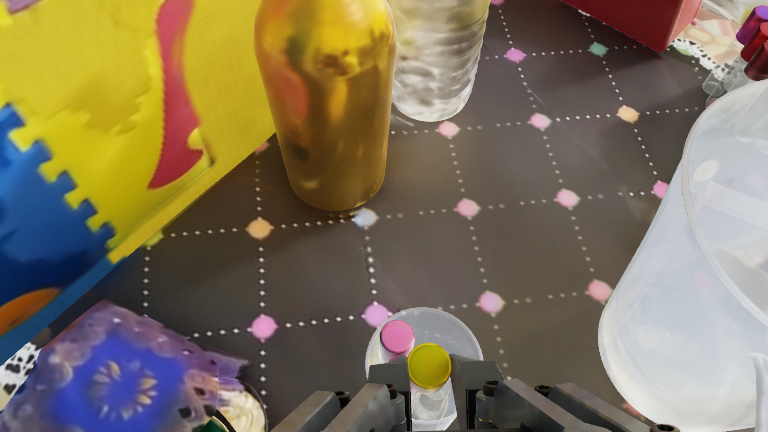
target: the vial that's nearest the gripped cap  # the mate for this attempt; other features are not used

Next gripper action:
Tilt the gripped cap's top 10.6 degrees farther from the camera, pivoting on its bottom. Move the gripped cap 6 mm right and 6 mm farther from the camera. Then slide it straight on.
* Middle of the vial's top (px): (436, 386)
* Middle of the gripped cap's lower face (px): (427, 372)
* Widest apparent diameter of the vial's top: 28 px
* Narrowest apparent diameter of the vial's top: 27 px
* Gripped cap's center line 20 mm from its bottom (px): (428, 366)
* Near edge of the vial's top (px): (432, 399)
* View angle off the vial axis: 16.5 degrees
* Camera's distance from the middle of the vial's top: 28.0 cm
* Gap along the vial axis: 34 mm
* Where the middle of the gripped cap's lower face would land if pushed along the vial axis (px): (420, 394)
